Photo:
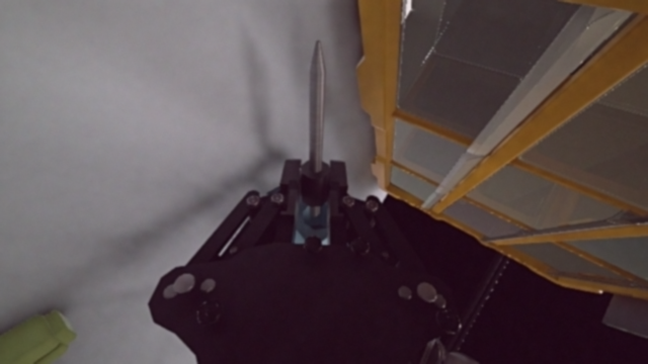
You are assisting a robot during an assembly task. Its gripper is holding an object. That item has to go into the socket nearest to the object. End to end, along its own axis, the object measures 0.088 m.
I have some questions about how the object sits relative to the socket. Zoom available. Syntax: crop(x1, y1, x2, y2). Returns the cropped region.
crop(230, 130, 370, 270)
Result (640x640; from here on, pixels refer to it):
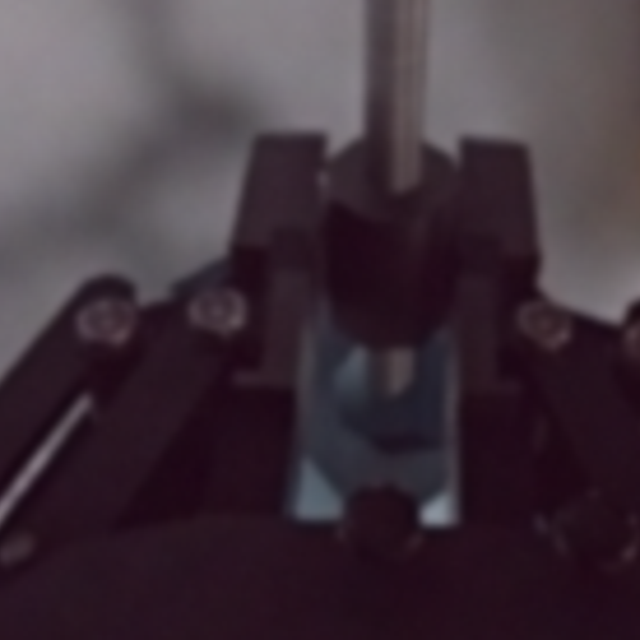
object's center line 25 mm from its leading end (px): (390, 243)

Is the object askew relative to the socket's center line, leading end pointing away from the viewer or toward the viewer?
toward

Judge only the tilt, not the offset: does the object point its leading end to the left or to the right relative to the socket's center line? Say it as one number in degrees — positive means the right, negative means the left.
-0.5

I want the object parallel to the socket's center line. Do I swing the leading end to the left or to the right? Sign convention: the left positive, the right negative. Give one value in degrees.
-0.5
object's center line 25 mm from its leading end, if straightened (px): (388, 265)
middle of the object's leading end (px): (387, 388)
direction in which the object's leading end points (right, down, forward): [-0.04, 0.73, 0.68]
